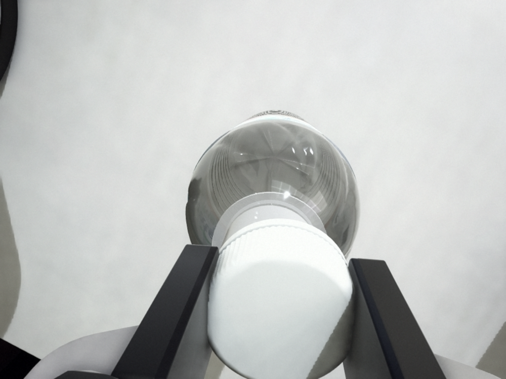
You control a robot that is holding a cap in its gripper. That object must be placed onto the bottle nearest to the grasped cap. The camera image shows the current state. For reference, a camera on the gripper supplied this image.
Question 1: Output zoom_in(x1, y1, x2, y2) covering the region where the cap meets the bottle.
zoom_in(150, 139, 390, 379)
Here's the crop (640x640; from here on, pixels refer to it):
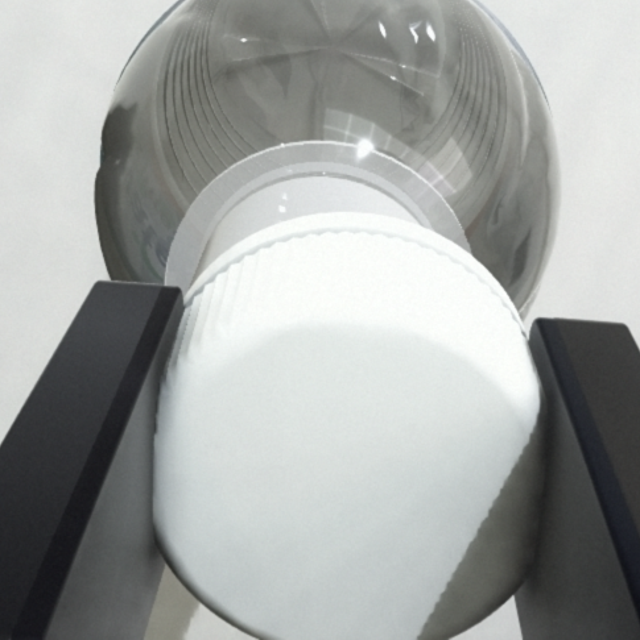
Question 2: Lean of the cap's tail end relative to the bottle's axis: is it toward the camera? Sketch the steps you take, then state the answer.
Leading end at [345, 384]
10 mm back along its center line: [346, 454]
If it were straight, that would be at [346, 447]
The difference has a component of 6.8 px away from the camera
At about 12.37 px/mm, that's 6.8 / 12.37 = 0.5 mm
Its tail end leans asin(0.5 / 10) = 3° that way, so its leading end points toward the camera
So: No
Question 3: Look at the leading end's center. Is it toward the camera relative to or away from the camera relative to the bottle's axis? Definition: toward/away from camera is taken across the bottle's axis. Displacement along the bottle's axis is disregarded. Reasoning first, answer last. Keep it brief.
Leading end at [345, 384], bottle at [319, 296]
Gap along the axis ≈ 20.5 mm
Pushed straight on, it lands at [344, 291]
Its miss has a component of 5.6 px toward the camera
Scale that way ≈ 9.21 px/mm
Offset = 5.6 / 9.21 = 0.6 mm
So: Toward
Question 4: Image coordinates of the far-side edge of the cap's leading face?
[342, 541]
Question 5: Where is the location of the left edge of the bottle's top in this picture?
[162, 292]
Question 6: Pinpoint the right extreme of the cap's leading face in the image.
[532, 390]
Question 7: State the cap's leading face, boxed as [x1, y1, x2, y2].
[163, 212, 532, 540]
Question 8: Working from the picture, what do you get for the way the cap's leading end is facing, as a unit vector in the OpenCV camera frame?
[0.06, -0.28, 0.96]
